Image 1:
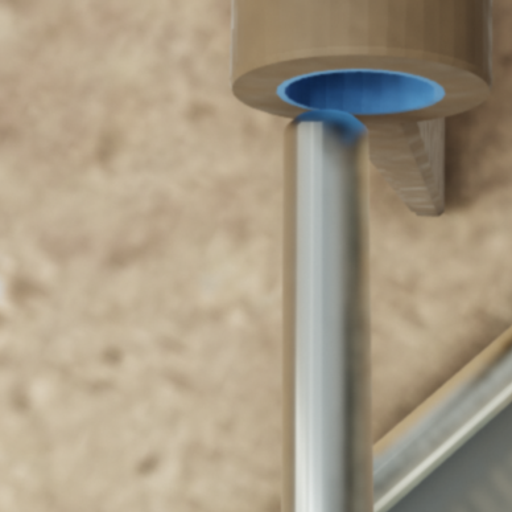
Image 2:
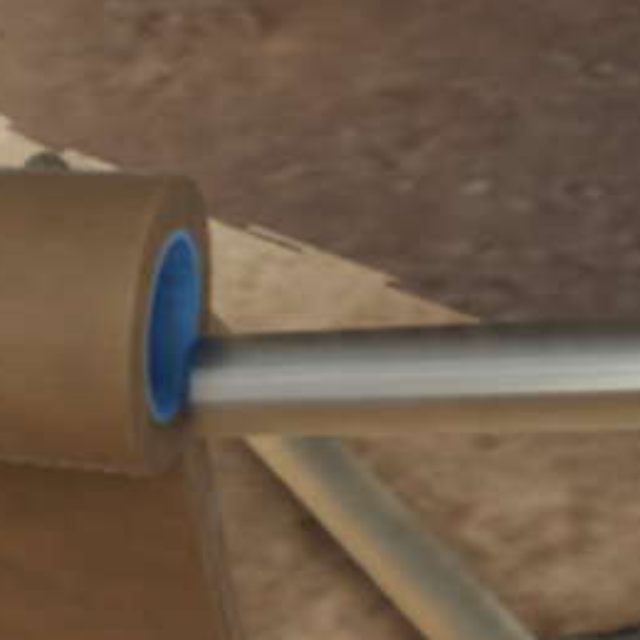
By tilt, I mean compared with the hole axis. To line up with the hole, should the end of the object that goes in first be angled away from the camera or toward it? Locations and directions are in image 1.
toward

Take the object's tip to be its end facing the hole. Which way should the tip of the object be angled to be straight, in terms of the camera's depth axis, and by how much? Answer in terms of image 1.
Toward the camera, 8°

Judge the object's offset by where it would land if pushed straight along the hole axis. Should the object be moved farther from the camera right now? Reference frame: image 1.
No

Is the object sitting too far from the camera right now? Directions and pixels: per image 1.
Yes

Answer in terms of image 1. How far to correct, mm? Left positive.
-3.0 mm

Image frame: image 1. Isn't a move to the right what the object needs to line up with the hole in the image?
Yes
